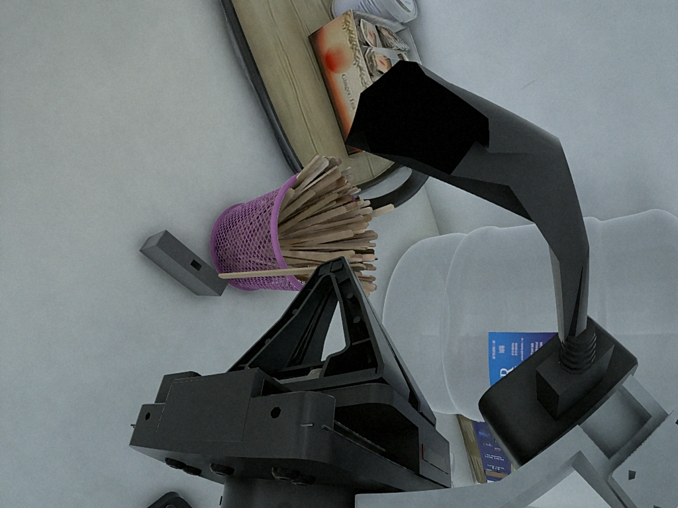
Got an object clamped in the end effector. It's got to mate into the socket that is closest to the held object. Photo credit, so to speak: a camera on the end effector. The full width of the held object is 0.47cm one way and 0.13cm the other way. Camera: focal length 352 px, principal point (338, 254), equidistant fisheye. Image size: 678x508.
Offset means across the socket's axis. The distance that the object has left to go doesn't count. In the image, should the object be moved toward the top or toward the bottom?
Top

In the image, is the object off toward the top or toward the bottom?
Bottom

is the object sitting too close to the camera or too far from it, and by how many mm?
too far from the camera, 5.8 mm

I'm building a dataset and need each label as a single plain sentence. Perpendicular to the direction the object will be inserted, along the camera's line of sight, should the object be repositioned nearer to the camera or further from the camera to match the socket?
It should be repositioned nearer to the camera.

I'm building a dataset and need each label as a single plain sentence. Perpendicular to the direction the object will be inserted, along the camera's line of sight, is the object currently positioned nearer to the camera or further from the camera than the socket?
It is positioned further from the camera.

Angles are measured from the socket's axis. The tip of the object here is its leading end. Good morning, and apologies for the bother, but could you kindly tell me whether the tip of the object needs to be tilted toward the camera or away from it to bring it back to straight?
Away

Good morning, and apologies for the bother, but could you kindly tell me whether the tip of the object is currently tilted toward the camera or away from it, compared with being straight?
Toward

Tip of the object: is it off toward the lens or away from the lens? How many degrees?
Toward the lens, 7°
